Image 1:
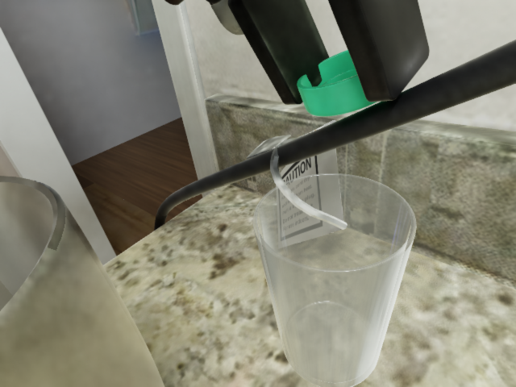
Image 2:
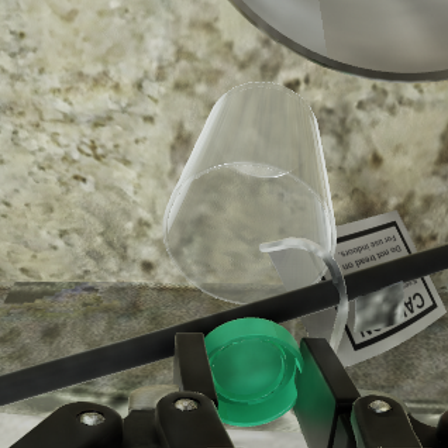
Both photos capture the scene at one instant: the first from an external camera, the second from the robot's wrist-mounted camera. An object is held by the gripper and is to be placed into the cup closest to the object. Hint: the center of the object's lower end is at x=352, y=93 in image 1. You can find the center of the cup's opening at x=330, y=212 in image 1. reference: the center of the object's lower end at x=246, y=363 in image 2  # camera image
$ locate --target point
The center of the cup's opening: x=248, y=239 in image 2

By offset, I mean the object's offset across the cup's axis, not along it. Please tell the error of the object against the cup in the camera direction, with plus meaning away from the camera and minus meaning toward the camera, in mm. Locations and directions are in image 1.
+15.8 mm

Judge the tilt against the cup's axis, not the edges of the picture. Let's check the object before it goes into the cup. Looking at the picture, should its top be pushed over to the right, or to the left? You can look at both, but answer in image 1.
Right

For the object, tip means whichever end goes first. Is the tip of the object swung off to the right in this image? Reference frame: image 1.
Yes.
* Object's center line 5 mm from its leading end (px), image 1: x=348, y=77
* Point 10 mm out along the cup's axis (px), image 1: x=330, y=187
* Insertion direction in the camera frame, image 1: [0.12, 0.83, 0.55]
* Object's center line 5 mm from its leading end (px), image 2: x=248, y=373
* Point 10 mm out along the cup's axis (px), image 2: x=245, y=259
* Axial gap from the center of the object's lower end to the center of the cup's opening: 35.2 mm
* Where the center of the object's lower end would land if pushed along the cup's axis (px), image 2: x=257, y=283
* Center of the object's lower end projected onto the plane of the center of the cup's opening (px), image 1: x=348, y=187
